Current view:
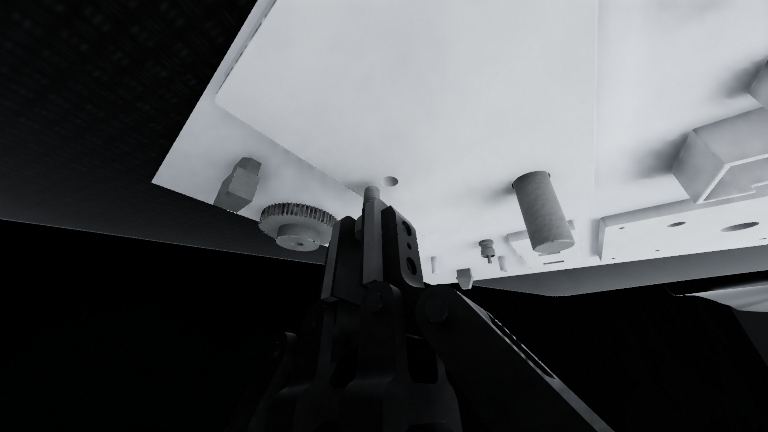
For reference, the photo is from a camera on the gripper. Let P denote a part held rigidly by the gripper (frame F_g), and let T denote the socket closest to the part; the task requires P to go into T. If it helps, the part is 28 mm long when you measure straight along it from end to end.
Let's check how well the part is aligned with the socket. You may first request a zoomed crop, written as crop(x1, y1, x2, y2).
crop(320, 130, 420, 230)
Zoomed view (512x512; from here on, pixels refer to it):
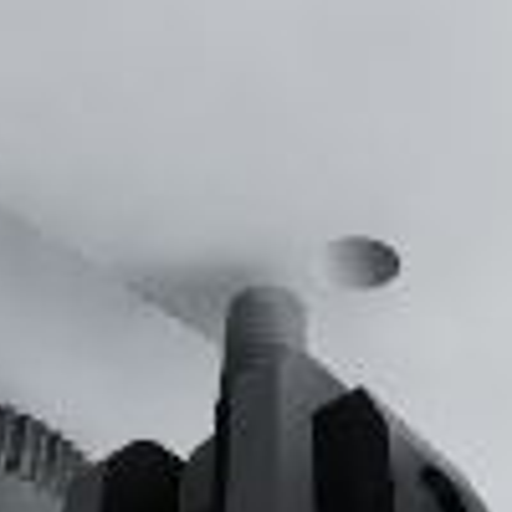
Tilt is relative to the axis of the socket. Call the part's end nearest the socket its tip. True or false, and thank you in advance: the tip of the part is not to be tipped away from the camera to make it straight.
True
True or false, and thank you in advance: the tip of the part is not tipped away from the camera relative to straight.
False
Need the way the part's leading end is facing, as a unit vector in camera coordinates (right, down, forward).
[0.03, -0.78, 0.63]
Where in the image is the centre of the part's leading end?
(267, 313)
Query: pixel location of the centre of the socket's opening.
(355, 265)
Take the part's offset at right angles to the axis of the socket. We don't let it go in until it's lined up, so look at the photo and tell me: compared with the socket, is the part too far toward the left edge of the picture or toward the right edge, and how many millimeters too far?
Toward the left edge, 8.7 mm
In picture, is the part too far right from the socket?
No
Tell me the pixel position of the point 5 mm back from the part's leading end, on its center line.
(264, 350)
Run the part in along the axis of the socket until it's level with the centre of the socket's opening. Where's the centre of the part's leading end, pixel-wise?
(269, 269)
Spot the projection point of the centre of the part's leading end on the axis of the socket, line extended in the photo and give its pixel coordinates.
(355, 310)
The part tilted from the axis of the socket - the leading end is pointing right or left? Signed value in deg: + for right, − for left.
1
